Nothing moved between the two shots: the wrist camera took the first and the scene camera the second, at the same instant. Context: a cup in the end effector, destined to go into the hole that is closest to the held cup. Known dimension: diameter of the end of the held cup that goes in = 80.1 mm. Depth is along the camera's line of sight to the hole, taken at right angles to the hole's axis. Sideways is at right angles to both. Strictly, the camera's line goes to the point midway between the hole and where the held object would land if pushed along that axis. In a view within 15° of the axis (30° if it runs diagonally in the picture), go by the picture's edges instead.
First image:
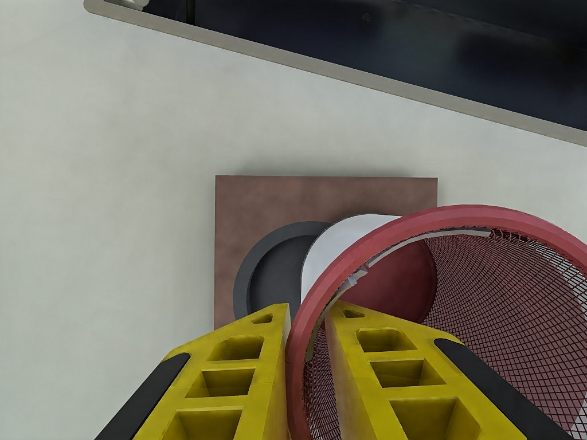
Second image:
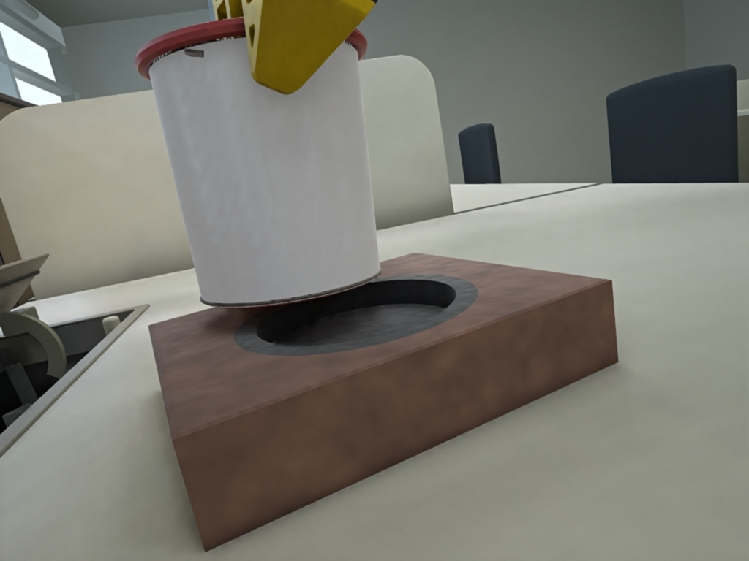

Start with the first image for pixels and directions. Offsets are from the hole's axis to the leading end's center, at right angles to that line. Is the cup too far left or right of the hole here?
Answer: right

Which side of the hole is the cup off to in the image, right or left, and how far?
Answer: Right, 35.7 mm

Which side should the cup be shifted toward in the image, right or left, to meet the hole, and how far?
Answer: Left, 35.7 mm

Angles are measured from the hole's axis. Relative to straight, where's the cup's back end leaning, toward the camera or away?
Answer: It's leaning away from the camera.

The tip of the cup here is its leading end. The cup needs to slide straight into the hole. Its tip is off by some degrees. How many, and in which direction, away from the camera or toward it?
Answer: 3 degrees, toward the camera.
